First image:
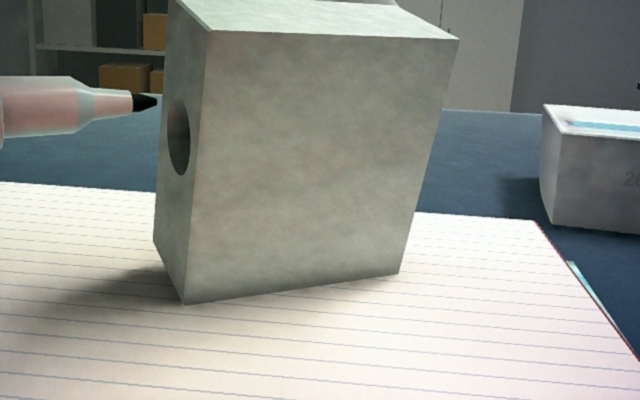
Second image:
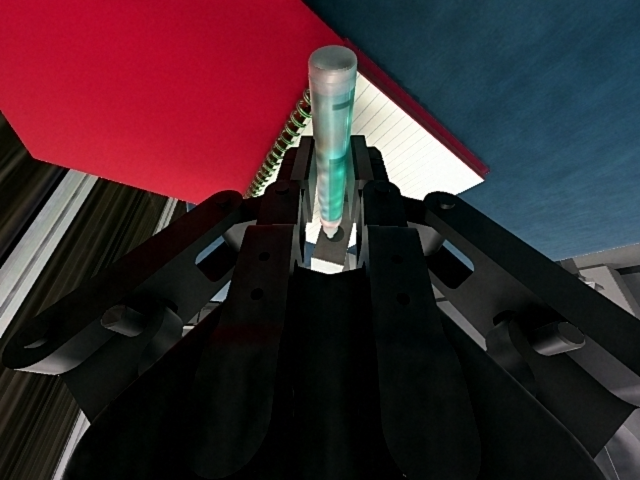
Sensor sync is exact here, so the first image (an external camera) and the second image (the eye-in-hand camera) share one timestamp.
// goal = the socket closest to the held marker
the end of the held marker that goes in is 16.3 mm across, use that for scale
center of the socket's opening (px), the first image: (178, 135)
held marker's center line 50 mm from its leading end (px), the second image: (330, 205)
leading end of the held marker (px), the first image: (156, 101)
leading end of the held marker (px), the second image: (330, 238)
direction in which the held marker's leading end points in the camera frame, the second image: [0.04, 0.44, 0.90]
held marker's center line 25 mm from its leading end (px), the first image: (34, 106)
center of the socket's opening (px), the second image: (334, 233)
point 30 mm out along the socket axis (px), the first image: (39, 140)
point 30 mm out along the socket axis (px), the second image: (338, 216)
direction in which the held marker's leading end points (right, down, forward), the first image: [0.85, -0.11, 0.52]
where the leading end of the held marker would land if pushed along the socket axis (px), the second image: (329, 241)
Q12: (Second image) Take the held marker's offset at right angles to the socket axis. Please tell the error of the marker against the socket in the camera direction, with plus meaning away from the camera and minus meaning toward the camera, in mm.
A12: -9 mm
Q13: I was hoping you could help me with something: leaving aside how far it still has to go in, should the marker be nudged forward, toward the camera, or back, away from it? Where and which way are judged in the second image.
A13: back
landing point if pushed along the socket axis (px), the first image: (184, 101)
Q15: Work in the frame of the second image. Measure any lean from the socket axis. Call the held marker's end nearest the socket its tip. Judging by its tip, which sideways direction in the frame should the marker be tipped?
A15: Left
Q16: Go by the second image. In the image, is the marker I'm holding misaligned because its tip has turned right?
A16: Yes
